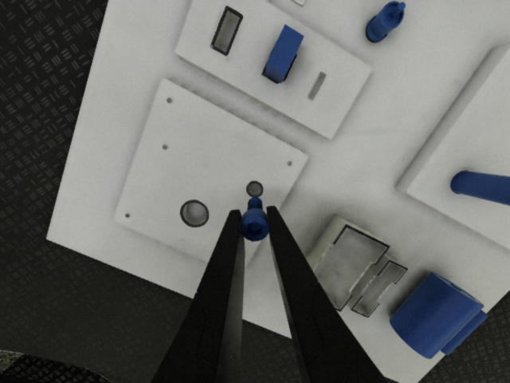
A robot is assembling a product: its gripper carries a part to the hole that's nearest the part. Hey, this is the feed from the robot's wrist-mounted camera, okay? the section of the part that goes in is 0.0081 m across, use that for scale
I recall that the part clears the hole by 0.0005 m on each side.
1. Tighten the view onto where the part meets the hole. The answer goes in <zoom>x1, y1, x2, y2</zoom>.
<zoom>200, 140, 300, 240</zoom>
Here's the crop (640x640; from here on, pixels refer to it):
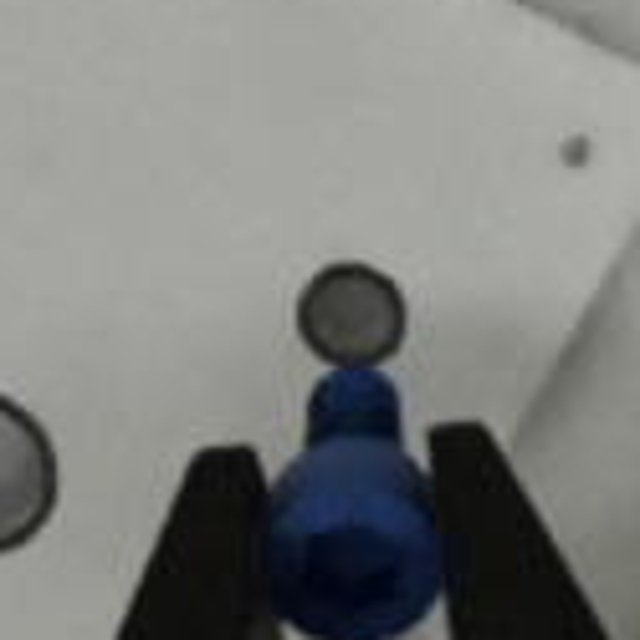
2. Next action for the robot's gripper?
Swing the part's tail end 5° toward the top of the picture, pivoting on its leading end. Then push it straight in.
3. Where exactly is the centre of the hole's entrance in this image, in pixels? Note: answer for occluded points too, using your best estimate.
(351, 317)
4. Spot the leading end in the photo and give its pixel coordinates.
(354, 405)
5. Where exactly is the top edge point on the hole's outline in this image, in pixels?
(351, 277)
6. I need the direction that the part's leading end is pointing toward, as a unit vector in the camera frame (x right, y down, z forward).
[0.00, -0.34, 0.94]
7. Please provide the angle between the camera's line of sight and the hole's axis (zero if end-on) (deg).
14°
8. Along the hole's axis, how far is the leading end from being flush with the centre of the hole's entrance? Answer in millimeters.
Unclear when looking along the axis: roughly 30 to 44 mm. A look from the side would settle it.
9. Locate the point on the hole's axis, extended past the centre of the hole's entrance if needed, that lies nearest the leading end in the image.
(351, 400)
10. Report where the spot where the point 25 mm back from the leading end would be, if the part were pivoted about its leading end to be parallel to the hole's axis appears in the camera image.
(354, 515)
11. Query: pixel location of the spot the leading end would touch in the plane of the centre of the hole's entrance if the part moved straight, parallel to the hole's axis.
(354, 320)
